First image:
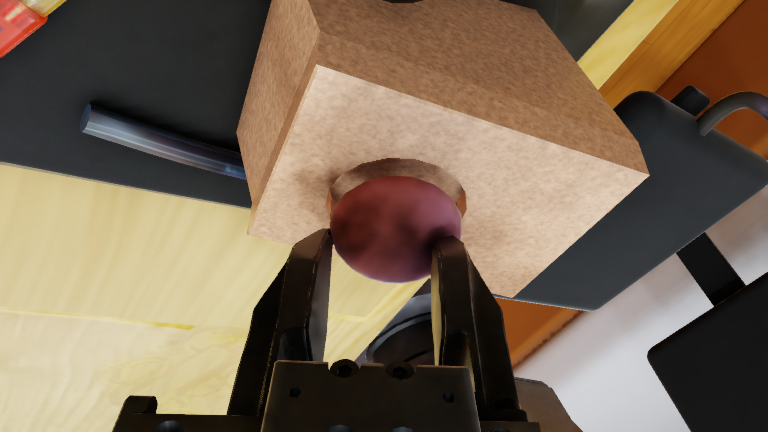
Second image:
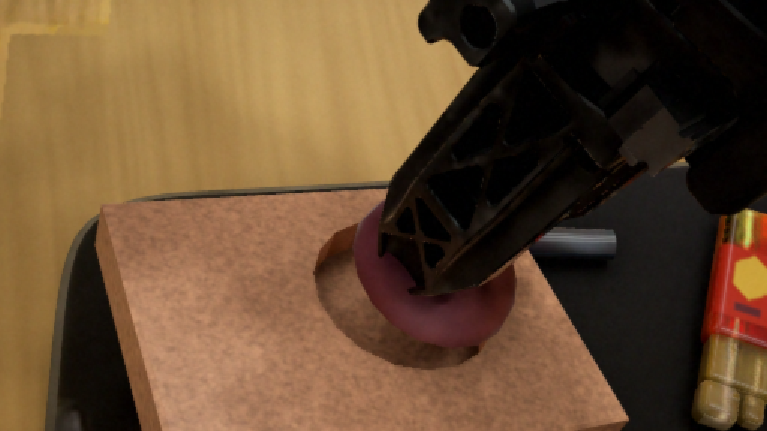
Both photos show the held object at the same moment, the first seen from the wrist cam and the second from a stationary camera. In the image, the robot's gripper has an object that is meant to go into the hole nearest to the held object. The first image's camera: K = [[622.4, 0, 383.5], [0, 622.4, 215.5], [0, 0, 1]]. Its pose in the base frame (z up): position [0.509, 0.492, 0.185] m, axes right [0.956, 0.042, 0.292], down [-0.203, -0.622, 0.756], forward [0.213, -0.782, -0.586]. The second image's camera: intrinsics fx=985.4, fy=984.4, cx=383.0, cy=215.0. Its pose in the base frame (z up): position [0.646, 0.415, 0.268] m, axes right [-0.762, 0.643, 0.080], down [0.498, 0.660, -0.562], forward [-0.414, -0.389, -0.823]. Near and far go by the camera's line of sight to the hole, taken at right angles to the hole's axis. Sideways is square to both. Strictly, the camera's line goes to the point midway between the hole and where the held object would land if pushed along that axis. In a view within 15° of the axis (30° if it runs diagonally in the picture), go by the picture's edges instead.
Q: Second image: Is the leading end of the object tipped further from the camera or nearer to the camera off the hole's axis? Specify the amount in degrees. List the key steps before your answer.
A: Leading end at (429, 275)
10 mm back along its center line: (449, 251)
If it were straight, that would be at (444, 246)
The difference has a component of 1.8 px nearer to the camera
At about 3.02 px/mm, that's 1.8 / 3.02 = 0.6 mm
Its tail end leans asin(0.6 / 10) = 3° that way, so its leading end points further from the camera
=> 3 deg further
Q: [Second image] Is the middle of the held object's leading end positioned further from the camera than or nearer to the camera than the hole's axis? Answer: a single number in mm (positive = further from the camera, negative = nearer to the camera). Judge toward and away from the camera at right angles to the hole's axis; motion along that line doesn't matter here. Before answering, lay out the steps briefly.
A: The second image: leading end at (429, 275), hole at (406, 290)
The first image: leading end at (396, 222), hole at (396, 207)
Let g be the gap along the axis, d the offset away from the second image's camera, and s the offset to the right in the second image
s ≈ 3.1 mm
In the second image it looks 5.4 mm out along the axis: 0.71 g + 0.71 d - 0.01 s = 5.4
In the first image it looks -0.1 mm across the axis (right is positive): -0.92 d - 0.39 s = -0.1
Solving: g = 8.9 mm, d = -1.2 mm
=> -1.2
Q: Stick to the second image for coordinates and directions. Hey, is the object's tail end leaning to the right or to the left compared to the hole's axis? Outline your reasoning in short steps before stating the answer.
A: Leading end at (429, 275)
10 mm back along its center line: (449, 251)
If it were straight, that would be at (444, 246)
The difference has a component of 6.8 px to the right
At about 4.56 px/mm, that's 6.8 / 4.56 = 1.5 mm
Its tail end leans asin(1.5 / 10) = 9° that way, so its leading end points to the left
=> right
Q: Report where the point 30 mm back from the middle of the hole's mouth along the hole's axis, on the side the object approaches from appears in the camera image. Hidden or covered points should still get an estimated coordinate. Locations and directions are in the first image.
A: (396, 288)
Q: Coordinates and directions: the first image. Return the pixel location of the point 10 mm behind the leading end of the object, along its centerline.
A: (396, 246)
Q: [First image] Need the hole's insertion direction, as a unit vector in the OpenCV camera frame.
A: [0.01, -0.78, 0.62]
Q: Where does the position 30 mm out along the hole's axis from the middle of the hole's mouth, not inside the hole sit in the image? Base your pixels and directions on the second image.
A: (450, 201)
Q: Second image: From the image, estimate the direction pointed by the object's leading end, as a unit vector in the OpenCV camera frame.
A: [-0.41, 0.58, 0.71]
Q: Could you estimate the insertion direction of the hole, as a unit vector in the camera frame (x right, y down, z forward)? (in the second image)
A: [-0.30, 0.69, 0.66]
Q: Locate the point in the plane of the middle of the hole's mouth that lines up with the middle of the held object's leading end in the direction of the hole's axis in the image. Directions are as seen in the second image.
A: (416, 299)
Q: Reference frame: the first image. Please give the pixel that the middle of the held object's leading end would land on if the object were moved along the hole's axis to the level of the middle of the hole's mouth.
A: (395, 200)
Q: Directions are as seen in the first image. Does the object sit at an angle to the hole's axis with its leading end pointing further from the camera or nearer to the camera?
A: further
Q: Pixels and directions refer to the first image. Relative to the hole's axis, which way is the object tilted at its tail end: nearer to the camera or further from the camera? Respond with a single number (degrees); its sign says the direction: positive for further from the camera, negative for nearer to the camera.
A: -9
